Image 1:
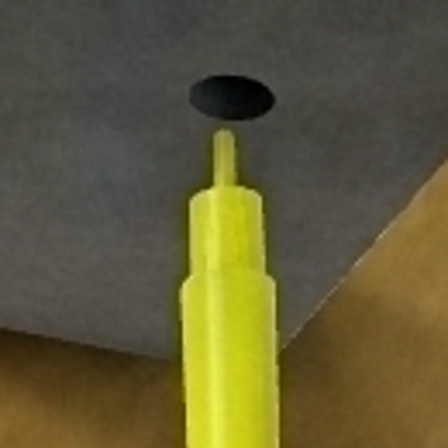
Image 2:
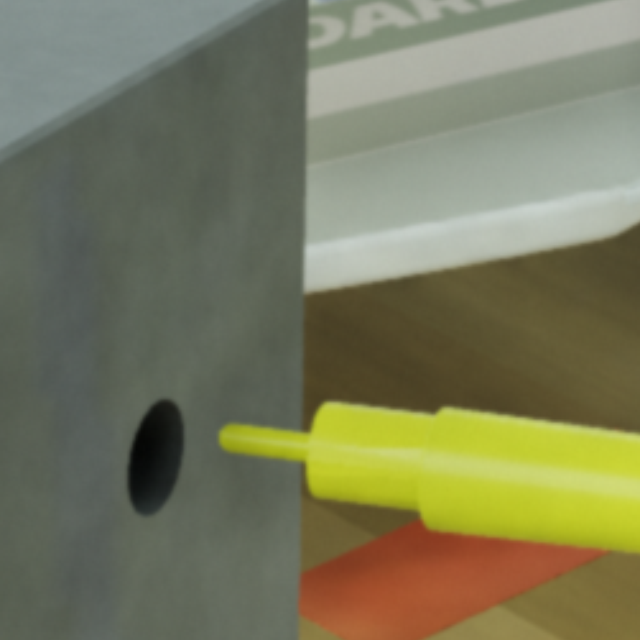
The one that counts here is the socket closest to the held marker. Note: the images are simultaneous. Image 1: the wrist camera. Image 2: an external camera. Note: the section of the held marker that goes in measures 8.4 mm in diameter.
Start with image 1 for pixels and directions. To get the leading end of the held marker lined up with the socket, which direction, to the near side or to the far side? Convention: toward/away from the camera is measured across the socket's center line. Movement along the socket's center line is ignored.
far side

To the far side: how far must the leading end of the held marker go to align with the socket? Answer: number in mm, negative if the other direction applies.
+4.1

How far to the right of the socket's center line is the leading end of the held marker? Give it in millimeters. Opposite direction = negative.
-0.5

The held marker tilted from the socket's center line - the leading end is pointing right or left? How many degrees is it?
8° left
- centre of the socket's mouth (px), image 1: (231, 98)
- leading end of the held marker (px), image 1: (223, 130)
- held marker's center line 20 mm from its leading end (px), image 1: (228, 282)
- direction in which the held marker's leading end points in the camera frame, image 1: [0.03, -0.94, 0.34]
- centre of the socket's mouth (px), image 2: (156, 457)
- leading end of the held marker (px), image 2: (219, 436)
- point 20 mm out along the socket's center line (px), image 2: (357, 499)
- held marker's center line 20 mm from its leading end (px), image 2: (434, 463)
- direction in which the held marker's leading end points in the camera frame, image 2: [-0.96, -0.11, 0.27]
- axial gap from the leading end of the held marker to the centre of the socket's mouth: 7.0 mm
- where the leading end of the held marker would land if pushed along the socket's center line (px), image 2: (149, 422)
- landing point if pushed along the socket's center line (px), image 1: (229, 80)
